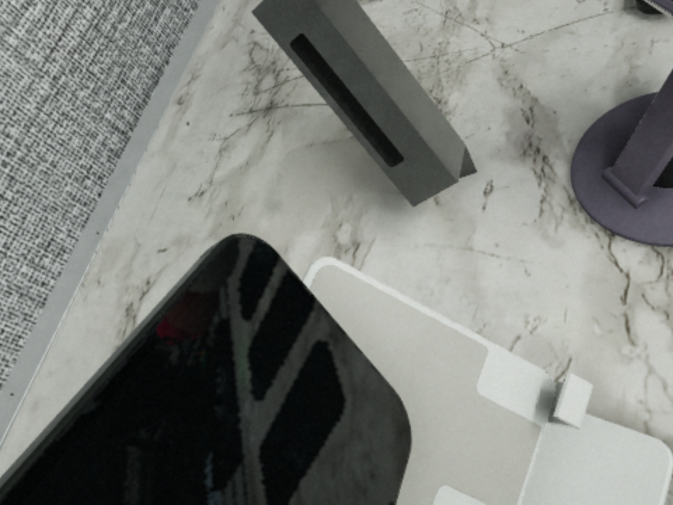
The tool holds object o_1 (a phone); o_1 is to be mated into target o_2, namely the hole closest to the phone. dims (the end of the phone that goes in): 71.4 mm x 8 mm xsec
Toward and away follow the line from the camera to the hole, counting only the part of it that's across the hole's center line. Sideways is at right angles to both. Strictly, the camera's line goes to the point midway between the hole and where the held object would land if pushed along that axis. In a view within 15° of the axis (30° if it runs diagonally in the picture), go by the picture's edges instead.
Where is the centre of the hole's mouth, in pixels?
(348, 103)
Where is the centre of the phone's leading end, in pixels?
(329, 326)
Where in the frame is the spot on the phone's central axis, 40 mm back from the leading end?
(260, 457)
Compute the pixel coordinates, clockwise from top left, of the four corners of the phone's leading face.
(243, 245), (264, 232), (408, 401), (385, 408)
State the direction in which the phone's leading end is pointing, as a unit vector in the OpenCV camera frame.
[0.34, -0.53, 0.77]
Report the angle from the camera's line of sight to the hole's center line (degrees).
27 deg
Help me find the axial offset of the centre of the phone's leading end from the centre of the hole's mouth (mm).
135.1 mm
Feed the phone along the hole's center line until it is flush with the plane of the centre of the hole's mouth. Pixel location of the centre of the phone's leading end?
(412, 111)
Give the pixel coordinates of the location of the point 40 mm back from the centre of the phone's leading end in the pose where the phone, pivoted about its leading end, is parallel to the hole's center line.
(275, 464)
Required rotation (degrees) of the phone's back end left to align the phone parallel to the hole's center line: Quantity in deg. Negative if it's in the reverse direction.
-5
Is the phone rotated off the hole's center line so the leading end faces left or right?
Right
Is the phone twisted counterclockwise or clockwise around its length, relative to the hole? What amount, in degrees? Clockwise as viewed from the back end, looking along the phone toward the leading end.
Clockwise, 1 deg
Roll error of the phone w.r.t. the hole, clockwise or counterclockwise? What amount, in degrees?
Clockwise, 1 deg
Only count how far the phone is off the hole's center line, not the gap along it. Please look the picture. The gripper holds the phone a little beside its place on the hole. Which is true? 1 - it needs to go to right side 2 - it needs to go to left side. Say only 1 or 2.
2
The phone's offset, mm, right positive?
26.4 mm
